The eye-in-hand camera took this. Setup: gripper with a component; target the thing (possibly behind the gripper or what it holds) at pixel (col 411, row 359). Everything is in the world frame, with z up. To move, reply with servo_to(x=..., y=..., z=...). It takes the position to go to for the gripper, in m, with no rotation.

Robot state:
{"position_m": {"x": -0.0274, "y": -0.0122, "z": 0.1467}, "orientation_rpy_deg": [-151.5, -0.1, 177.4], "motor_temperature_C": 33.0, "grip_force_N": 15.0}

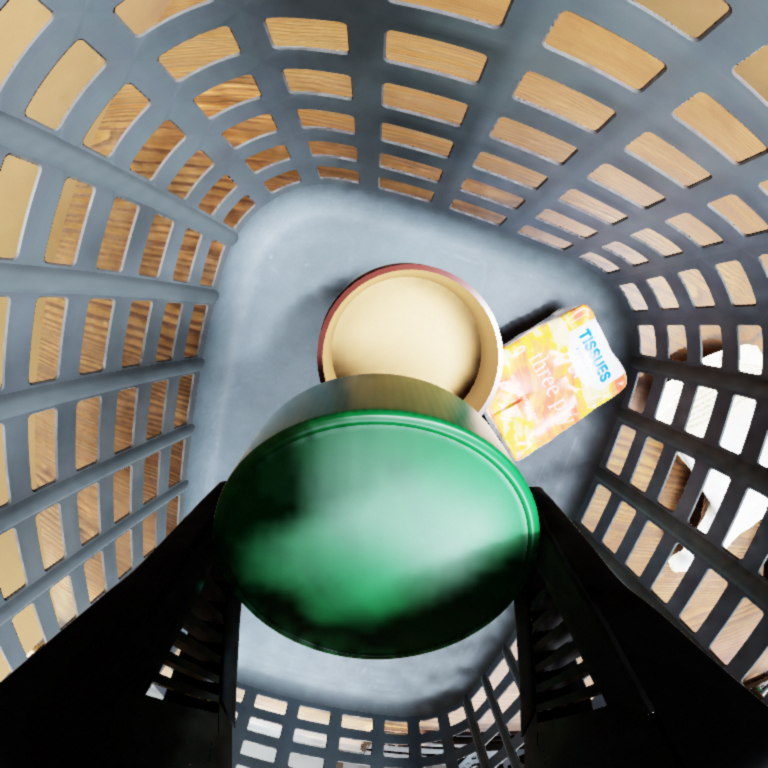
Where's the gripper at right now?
{"x": -0.0274, "y": -0.0122, "z": 0.1467}
